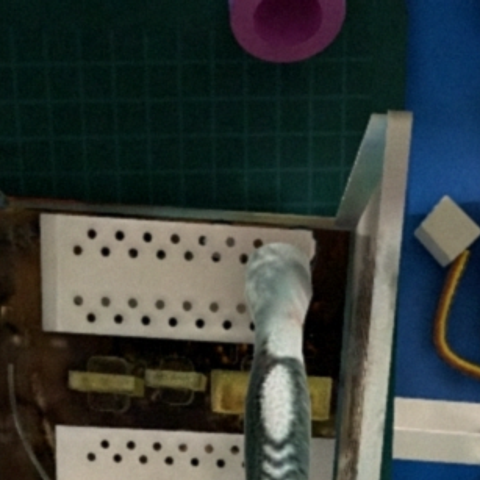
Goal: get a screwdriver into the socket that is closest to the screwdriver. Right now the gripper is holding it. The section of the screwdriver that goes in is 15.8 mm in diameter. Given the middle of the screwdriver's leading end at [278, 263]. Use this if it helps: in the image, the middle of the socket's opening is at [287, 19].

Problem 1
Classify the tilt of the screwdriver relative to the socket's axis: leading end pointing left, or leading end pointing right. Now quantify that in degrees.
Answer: right, 3 deg

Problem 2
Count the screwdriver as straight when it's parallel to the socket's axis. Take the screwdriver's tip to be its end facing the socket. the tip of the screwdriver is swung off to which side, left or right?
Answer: right

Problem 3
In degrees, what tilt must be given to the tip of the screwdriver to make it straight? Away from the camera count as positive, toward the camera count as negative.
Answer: -14°

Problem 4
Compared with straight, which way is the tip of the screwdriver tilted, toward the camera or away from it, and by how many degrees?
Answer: Away from the camera, 14°

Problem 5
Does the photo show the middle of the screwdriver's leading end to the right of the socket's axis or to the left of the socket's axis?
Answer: left
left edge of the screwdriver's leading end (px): [247, 264]
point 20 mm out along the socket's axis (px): [292, 104]
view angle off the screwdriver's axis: 52 deg
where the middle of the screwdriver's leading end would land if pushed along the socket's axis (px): [265, 20]
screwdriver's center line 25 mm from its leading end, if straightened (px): [284, 368]
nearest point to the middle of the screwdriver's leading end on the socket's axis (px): [300, 262]
